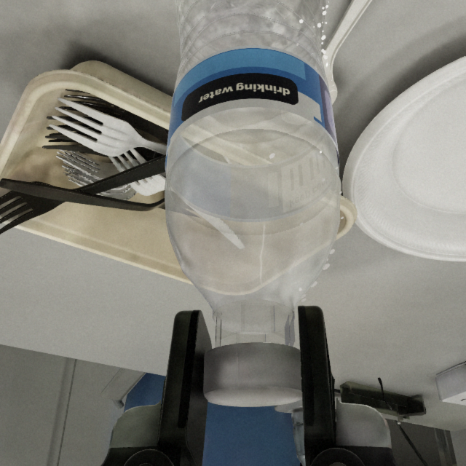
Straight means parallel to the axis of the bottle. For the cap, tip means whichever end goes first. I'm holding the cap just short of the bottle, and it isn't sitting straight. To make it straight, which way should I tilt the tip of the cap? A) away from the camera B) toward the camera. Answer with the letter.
A

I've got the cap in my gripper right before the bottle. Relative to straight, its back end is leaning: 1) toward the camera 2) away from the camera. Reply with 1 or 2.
2

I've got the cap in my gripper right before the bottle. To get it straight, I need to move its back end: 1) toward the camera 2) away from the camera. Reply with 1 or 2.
1
